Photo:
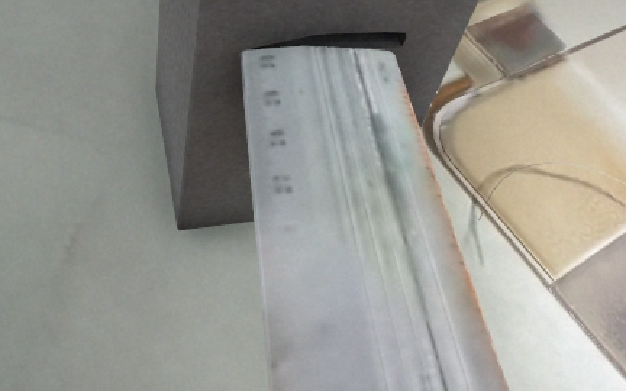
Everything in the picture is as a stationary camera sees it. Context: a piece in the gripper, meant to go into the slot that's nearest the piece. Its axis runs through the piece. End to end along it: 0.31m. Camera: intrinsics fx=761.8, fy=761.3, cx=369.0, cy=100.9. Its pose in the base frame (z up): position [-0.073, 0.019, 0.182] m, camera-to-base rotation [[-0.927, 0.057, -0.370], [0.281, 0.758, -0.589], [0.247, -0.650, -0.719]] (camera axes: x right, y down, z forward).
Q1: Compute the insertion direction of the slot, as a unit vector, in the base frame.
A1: [0.00, -1.00, 0.00]
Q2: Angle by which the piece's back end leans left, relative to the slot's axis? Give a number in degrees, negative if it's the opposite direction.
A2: 4
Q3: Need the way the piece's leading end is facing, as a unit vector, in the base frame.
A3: [-0.15, -0.98, -0.16]
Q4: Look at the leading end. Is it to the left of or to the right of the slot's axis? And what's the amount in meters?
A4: left, 0.0026 m
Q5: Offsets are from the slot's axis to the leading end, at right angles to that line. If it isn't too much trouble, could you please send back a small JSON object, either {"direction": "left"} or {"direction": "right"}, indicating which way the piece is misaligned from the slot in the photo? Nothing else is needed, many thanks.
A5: {"direction": "left"}
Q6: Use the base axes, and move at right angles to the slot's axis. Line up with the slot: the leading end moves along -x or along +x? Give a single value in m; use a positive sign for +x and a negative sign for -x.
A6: -0.0036
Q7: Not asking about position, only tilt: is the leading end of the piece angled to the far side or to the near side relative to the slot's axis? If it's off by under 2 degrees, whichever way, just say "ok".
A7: far side
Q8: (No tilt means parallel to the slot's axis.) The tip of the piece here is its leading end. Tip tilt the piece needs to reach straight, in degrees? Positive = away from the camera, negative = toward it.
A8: -12°
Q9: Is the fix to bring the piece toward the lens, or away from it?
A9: Away from the lens, 2.8 mm.
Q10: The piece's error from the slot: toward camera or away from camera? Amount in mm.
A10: Toward camera, 2.8 mm.
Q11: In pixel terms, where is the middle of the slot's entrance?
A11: [331, 42]
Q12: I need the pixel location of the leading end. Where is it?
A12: [319, 50]
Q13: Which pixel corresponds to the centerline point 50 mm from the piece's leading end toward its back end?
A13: [366, 266]
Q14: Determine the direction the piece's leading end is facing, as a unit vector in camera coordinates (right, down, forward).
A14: [-0.18, -0.64, 0.74]
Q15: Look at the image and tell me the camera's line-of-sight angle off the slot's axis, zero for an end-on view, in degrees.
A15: 49 degrees
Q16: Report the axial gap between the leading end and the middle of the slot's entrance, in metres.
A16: 0.0035 m
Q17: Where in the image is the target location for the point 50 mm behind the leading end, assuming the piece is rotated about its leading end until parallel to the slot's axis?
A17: [401, 293]
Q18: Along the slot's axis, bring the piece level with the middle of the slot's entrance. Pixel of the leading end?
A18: [314, 37]
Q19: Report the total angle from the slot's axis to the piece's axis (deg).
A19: 13 degrees
